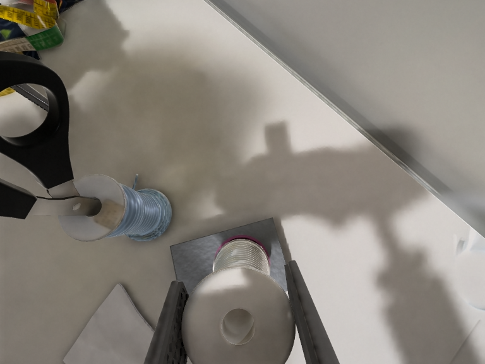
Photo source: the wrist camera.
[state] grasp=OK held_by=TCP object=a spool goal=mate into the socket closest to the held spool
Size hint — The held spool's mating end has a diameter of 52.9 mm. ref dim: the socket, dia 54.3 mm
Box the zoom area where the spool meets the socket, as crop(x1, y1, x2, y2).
crop(170, 220, 310, 360)
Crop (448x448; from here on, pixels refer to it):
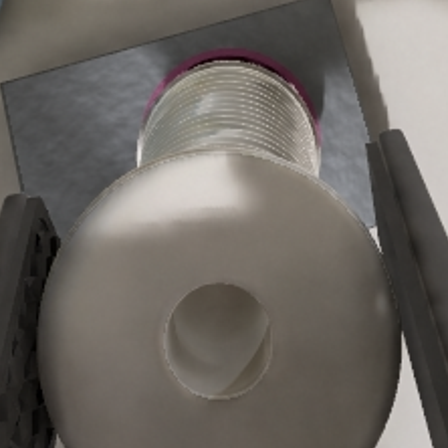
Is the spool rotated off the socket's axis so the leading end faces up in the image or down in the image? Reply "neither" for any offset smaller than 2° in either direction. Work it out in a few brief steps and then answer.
Leading end at [228, 153]
50 mm back along its center line: [225, 212]
If it were straight, that would be at [228, 193]
The difference has a component of 19.9 px down in the image
At about 4.82 px/mm, that's 19.9 / 4.82 = 4.1 mm
Its tail end leans asin(4.1 / 50) = 5° that way, so its leading end points up in the image
=> Up
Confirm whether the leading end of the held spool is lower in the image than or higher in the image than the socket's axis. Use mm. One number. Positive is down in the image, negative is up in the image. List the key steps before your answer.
Leading end at [228, 153], socket at [230, 141]
Gap along the axis ≈ 27.0 mm
Pushed straight in, it lands at [228, 139]
Its miss has a component of 1.8 px up in the image
Scale that way ≈ 3.22 px/mm
Offset = 1.8 / 3.22 = 0.6 mm
=> -0.6
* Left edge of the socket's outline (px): [147, 141]
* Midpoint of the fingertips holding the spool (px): [215, 216]
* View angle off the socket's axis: 9°
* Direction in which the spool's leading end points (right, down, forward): [0.01, 0.12, 0.99]
